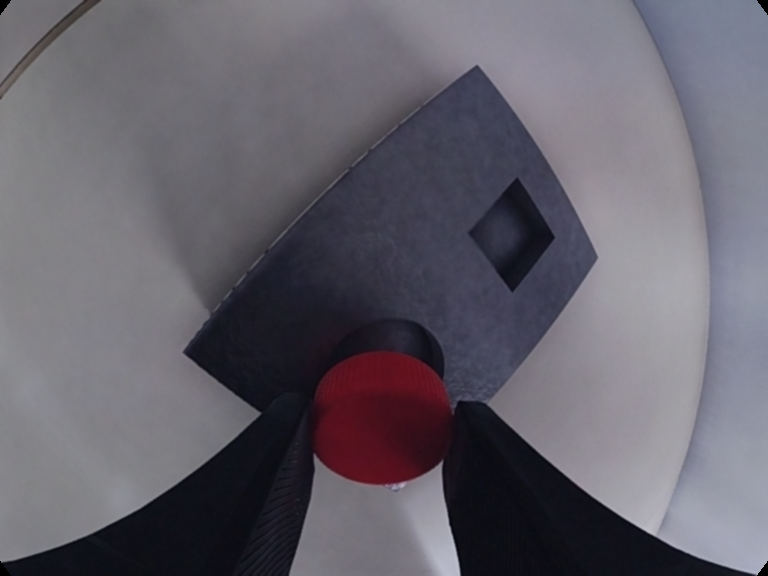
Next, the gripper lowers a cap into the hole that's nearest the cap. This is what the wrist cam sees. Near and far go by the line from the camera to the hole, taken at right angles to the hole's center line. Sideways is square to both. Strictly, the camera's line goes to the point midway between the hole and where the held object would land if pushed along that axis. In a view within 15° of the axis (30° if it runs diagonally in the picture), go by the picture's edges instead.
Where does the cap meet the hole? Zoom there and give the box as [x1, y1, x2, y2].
[260, 220, 540, 500]
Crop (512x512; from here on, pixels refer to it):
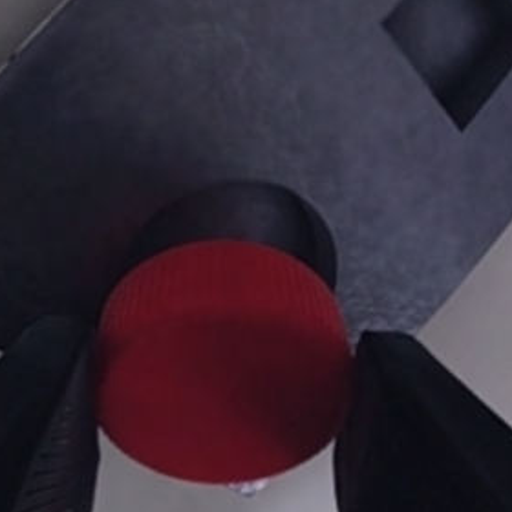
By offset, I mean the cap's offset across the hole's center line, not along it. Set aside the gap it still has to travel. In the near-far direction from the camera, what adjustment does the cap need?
Move it nearer the camera.
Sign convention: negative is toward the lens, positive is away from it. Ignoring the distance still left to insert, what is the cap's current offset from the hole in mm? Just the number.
2.0
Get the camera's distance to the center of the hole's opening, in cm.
7.9 cm
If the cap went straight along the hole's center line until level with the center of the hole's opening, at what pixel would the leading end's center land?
(207, 320)
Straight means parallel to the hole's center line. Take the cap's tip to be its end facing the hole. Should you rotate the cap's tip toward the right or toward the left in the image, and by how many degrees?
Toward the left, 17°
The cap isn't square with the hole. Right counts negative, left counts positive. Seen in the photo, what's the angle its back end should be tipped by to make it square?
-17°
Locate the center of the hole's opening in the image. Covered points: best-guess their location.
(232, 291)
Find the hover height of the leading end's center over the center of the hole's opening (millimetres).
6.2 mm
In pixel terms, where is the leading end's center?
(221, 344)
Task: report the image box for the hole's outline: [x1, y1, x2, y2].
[114, 179, 337, 386]
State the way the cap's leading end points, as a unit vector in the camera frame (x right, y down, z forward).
[-0.02, -0.31, 0.95]
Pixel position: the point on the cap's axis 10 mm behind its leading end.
(222, 400)
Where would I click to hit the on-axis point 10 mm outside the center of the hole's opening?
(258, 327)
